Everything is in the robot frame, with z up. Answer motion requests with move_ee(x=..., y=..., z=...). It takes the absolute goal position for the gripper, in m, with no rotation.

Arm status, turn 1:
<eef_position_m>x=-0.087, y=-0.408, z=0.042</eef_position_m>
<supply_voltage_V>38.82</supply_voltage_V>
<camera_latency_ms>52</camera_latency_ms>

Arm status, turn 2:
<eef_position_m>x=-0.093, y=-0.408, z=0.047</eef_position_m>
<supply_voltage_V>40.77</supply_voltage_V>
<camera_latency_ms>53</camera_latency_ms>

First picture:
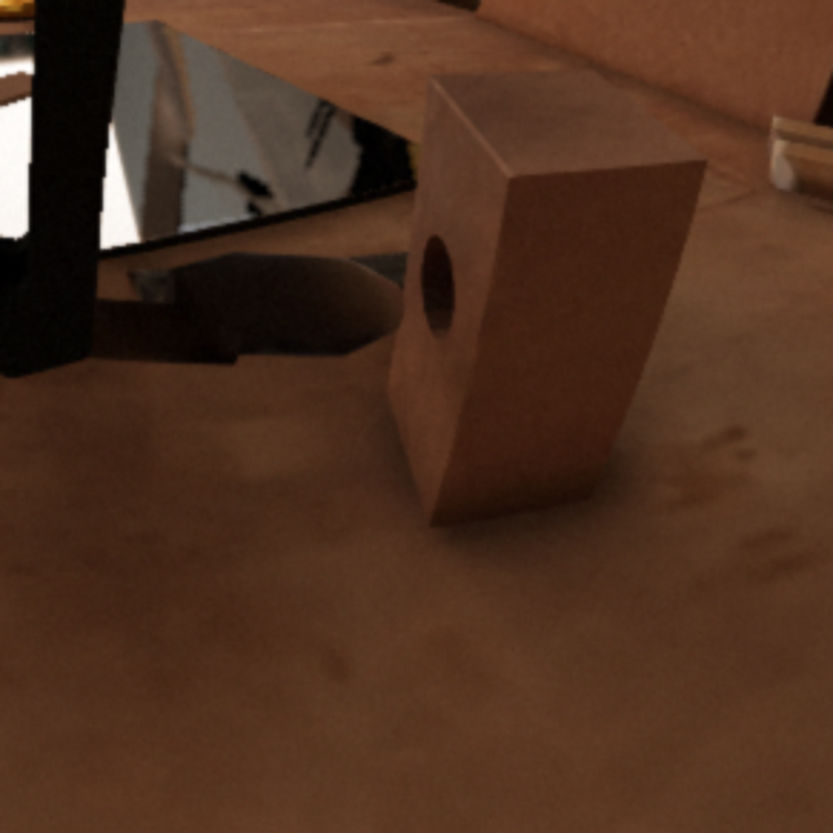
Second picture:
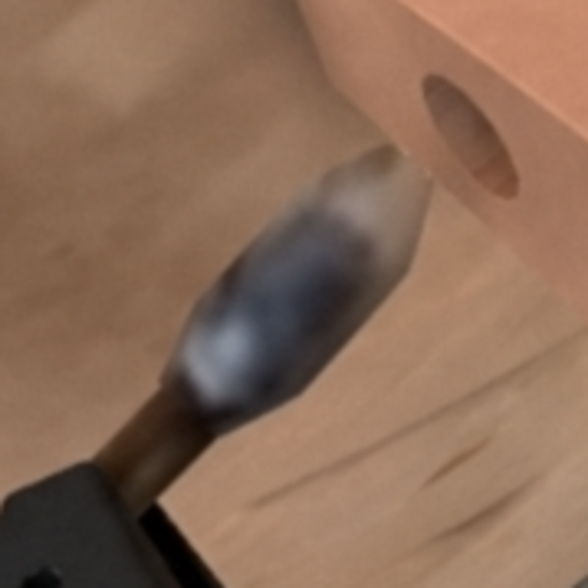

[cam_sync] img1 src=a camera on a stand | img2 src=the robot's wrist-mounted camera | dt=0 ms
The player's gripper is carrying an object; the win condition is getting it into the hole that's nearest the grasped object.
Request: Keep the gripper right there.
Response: move_ee(x=-0.093, y=-0.408, z=0.047)
